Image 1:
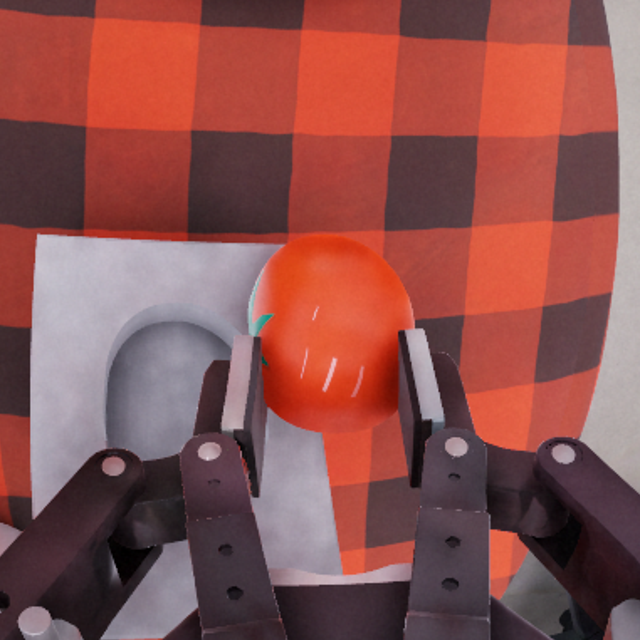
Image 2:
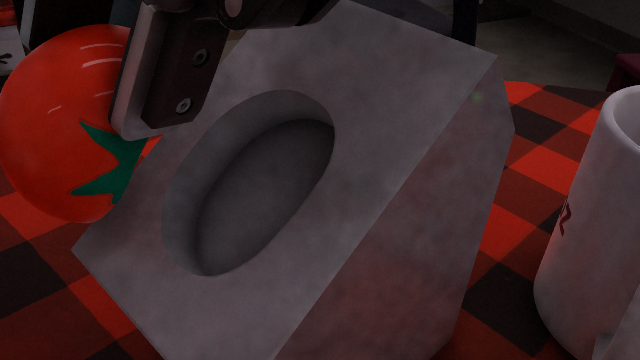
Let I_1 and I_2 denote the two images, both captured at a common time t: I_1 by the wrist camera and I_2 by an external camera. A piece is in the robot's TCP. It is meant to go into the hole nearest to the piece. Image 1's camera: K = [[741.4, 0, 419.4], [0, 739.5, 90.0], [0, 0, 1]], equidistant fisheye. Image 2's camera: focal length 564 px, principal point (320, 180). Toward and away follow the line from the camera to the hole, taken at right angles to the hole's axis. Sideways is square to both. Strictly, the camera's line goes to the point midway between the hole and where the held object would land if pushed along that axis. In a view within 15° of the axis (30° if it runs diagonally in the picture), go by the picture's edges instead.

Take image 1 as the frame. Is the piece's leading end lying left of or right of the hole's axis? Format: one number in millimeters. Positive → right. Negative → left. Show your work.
Leading end at (328, 341), hole at (185, 405)
Gap along the axis ≈ 19.5 mm
Pushed straight in, it lands at (312, 360)
Its miss has a component of 122.8 px right
Scale that way ≈ 3.48 px/mm
Offset = 122.8 / 3.48 = 35.3 mm
So: 35.3

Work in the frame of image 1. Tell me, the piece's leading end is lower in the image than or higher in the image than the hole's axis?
Higher

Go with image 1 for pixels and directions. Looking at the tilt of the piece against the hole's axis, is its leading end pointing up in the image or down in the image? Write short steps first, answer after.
Leading end at (328, 341)
20 mm back along its center line: (341, 293)
If it were straight, that would be at (348, 318)
The difference has a component of 26.5 px up in the image
At about 3.66 px/mm, that's 26.5 / 3.66 = 7.2 mm
Its rear end leans asin(7.2 / 20) = 21° that way, so its leading end points down in the image
So: Down

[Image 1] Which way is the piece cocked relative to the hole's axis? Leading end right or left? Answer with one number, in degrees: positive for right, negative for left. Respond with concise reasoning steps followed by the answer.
Leading end at (328, 341)
20 mm back along its center line: (341, 293)
If it were straight, that would be at (348, 318)
The difference has a component of 7.1 px left
At about 3.88 px/mm, that's 7.1 / 3.88 = 1.8 mm
Its rear end leans asin(1.8 / 20) = 5° that way, so its leading end points right
So: 5
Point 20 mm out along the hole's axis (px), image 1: (190, 390)
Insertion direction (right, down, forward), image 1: [-0.35, 0.58, 0.74]
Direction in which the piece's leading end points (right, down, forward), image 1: [-0.24, 0.84, 0.49]
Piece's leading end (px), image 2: (103, 125)
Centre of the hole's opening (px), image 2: (241, 176)
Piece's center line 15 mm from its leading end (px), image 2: (55, 117)
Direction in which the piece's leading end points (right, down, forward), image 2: [0.57, 0.08, 0.82]
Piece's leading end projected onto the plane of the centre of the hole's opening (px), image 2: (145, 155)

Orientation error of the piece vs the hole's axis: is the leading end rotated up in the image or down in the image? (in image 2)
Up

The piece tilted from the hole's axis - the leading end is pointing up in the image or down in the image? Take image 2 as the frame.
Up
